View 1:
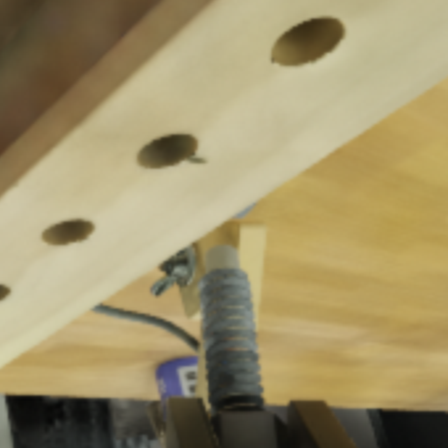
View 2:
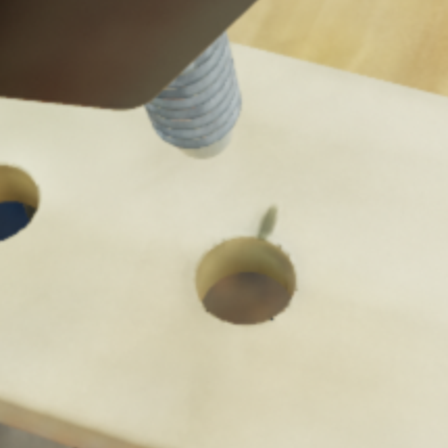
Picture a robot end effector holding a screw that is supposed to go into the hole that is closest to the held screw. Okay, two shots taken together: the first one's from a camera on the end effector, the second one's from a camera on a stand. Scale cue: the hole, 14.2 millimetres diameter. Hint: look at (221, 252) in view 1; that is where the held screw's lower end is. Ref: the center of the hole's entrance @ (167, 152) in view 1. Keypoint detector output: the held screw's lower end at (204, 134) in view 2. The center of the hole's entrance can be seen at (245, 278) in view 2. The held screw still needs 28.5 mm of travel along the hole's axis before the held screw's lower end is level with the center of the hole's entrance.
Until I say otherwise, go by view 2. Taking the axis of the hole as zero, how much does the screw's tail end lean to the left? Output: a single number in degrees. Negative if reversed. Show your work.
Leading end at (204, 134)
10 mm back along its center line: (192, 96)
If it were straight, that would be at (199, 80)
The difference has a component of 8.4 px to the left
At about 8.71 px/mm, that's 8.4 / 8.71 = 1.0 mm
Its tail end leans asin(1.0 / 10) = 6° that way, so its leading end points to the right
Answer: 6
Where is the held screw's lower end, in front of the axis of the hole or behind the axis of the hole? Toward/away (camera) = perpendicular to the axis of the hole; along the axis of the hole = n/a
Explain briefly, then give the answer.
View 2: leading end at (204, 134), hole at (245, 278)
View 1: leading end at (221, 252), hole at (167, 152)
Let g be the gap along the axis, d the offset away from view 2's camera, and s the offset to the right in view 2
s ≈ -4.4 mm
In view 2 it looks 17.8 mm out along the axis: 0.51 g + 0.86 d + 0.03 s = 17.8
In view 1 it looks 23.8 mm out along the axis: 0.87 g + 0.23 d + 0.43 s = 23.8
Solving: g = 28.5 mm, d = 4.0 mm
Answer: Behind
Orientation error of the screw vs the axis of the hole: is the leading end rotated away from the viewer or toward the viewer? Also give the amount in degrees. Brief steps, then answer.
If it were straight, the screw would be seen about 39° from end-on
It's seen about 27° from end-on
Its tail end leans 39 - 27 = 12° toward the viewer, so its leading end points away from the viewer
Answer: Away, 12°
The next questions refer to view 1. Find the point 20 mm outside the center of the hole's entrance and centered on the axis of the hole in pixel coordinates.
(187, 229)
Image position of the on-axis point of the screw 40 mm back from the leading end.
(238, 423)
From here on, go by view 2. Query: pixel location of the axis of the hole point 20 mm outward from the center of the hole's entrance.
(242, 197)
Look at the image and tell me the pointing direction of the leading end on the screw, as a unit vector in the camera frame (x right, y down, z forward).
[0.05, 0.45, 0.89]
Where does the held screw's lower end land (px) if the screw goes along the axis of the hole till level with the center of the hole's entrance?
(213, 256)
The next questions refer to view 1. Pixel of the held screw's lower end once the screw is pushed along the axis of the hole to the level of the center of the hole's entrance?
(190, 141)
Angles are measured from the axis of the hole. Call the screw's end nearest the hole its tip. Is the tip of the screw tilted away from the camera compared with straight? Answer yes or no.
yes
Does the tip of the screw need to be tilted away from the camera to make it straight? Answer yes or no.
no
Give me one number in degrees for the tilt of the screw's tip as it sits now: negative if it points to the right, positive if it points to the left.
-8°
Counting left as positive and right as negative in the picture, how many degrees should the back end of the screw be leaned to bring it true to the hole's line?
-8°
